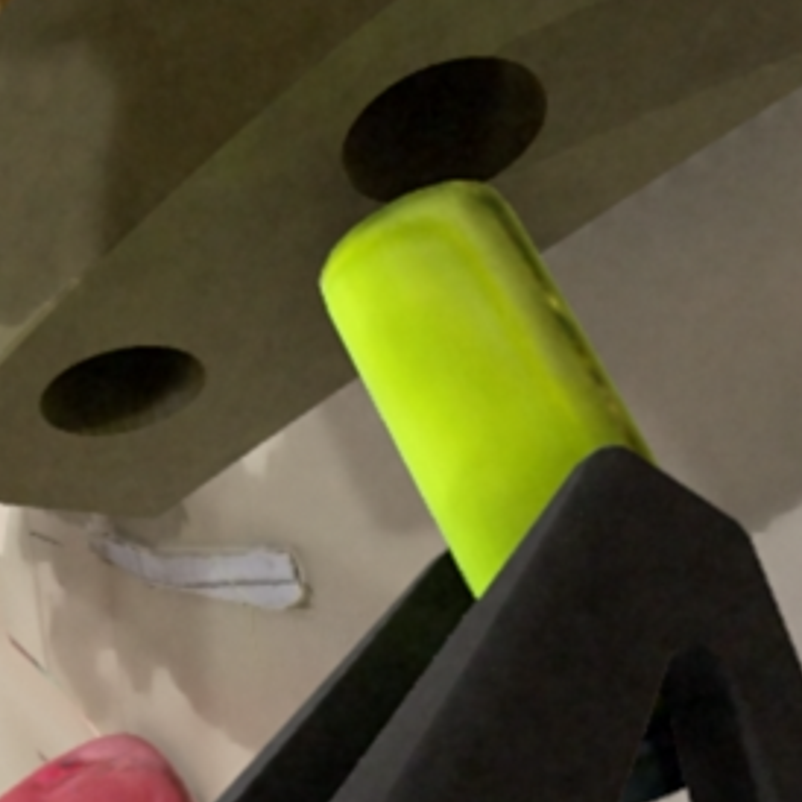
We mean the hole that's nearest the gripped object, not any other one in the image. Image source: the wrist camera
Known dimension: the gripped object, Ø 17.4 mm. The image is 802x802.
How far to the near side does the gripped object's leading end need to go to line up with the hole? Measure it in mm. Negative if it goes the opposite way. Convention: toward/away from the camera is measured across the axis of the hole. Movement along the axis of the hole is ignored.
+2.2
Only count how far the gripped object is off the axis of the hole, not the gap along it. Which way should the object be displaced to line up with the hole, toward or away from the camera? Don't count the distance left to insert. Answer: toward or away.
toward
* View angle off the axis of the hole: 53°
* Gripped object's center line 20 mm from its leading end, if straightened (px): [491, 445]
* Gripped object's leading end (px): [407, 236]
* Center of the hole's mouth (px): [446, 135]
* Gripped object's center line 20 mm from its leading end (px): [521, 443]
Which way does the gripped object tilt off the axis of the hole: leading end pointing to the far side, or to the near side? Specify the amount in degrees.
10° to the near side
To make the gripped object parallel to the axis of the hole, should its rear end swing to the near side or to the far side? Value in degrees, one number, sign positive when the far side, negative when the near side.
-10
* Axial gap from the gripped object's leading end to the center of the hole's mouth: 6.6 mm
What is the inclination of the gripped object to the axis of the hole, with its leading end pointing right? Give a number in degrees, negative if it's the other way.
-6
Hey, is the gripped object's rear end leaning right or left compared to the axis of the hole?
Right
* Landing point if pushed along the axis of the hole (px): [384, 178]
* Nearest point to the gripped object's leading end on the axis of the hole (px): [472, 193]
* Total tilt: 11°
